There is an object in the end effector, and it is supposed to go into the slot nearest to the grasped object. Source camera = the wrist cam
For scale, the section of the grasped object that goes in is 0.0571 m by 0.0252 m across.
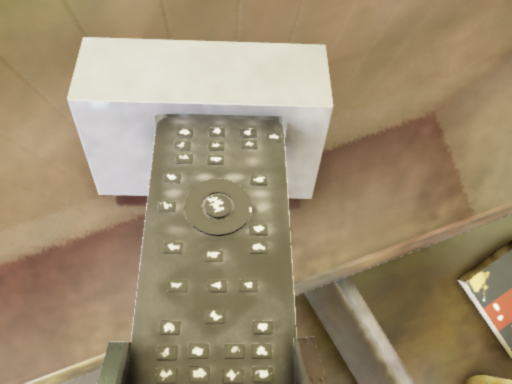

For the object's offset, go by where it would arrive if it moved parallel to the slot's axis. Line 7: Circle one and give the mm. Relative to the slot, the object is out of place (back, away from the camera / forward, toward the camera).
Forward, toward the camera, 1.9 mm
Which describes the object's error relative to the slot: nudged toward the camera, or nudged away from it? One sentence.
It's nudged toward the camera.
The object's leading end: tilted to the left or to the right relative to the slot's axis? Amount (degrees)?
0.4° left
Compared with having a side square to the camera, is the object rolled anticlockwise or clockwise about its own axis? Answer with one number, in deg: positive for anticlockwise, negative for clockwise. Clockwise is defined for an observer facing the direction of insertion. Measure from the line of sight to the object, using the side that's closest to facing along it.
0.8
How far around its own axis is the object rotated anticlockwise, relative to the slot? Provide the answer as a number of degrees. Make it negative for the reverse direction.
-0.5
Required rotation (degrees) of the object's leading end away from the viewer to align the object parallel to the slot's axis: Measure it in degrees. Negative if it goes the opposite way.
0.4
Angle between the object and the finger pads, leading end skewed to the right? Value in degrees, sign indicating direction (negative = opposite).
1.9
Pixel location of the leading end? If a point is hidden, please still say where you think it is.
(220, 134)
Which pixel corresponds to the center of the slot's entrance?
(221, 135)
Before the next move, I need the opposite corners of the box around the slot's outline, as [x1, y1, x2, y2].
[154, 113, 288, 155]
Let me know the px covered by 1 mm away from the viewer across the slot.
1.4
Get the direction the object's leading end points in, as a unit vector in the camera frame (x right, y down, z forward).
[-0.02, -0.82, 0.57]
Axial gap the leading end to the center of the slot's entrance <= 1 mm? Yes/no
yes
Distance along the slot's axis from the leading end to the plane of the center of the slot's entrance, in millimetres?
0.8 mm
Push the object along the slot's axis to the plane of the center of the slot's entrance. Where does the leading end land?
(220, 132)
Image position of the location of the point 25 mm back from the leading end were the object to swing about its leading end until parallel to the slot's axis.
(219, 177)
